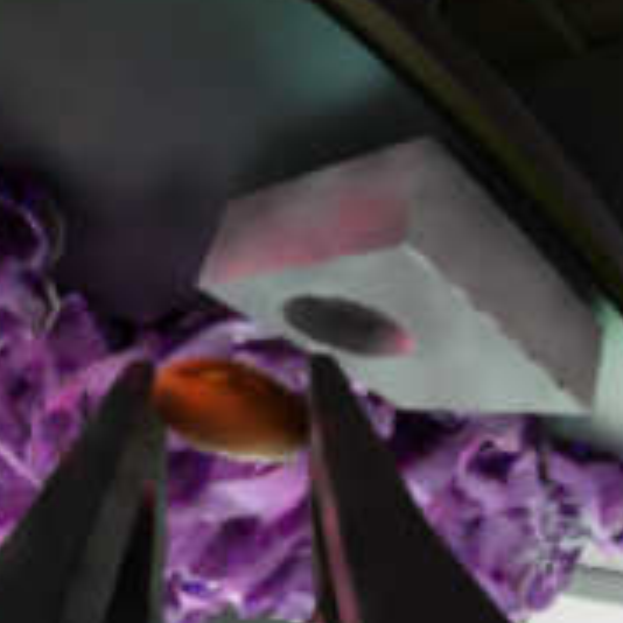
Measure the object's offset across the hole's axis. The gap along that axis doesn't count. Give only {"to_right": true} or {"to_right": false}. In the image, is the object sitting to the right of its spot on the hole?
{"to_right": false}
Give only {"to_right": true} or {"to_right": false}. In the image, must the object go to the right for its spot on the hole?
{"to_right": true}
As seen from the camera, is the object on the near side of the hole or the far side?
near
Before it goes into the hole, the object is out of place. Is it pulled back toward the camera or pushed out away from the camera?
Pulled back
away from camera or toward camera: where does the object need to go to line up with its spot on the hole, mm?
away from camera, 22.0 mm
